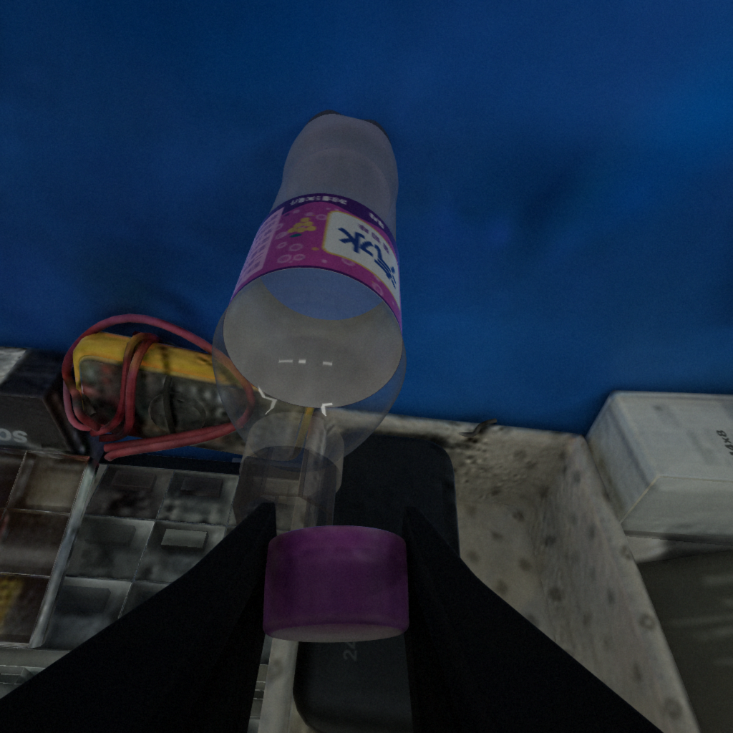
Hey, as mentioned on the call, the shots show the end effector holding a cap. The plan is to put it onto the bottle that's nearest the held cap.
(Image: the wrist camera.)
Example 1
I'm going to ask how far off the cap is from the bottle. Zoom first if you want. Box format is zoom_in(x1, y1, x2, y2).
zoom_in(130, 343, 520, 733)
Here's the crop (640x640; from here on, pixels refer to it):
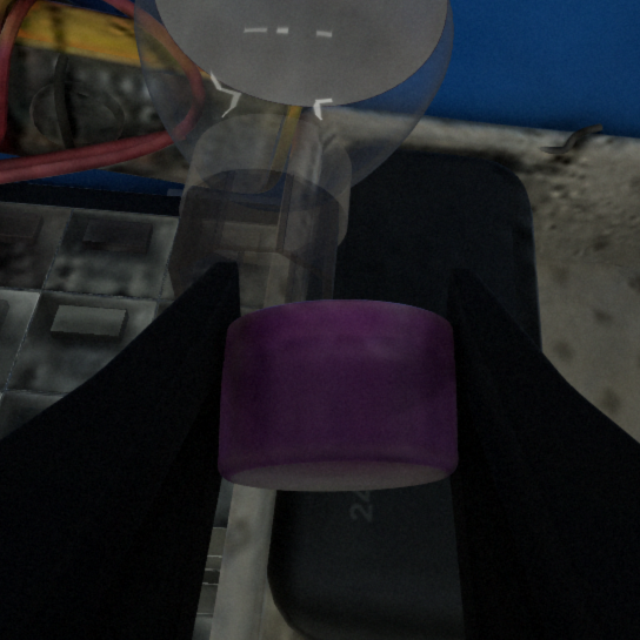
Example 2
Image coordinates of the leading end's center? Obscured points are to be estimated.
(340, 333)
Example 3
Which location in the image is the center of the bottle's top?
(252, 289)
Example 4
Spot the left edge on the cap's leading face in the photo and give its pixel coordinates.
(225, 332)
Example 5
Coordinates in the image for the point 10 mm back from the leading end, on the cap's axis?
(339, 415)
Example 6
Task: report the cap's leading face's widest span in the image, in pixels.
228 px
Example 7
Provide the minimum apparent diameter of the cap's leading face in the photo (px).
64 px
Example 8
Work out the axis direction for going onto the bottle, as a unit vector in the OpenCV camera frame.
[0.03, -0.68, 0.73]
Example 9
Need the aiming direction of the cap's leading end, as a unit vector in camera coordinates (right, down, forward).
[-0.02, -0.81, 0.58]
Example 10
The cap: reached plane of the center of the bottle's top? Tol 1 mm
no
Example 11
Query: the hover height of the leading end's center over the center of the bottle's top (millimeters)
8.3 mm
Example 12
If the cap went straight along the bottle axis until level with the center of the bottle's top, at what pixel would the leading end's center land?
(344, 278)
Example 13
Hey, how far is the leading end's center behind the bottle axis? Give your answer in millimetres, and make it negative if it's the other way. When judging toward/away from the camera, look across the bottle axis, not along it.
-5.8
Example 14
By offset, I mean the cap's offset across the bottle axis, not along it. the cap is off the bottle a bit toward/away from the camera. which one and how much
toward, 5.8 mm
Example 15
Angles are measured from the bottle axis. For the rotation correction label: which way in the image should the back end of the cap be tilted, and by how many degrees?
Left, 4.6°
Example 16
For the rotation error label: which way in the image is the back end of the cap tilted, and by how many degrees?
Right, 4.6°
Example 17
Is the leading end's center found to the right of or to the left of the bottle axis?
right
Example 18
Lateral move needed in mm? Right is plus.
-12.8 mm
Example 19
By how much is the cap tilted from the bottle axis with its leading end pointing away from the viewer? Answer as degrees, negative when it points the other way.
-11.0
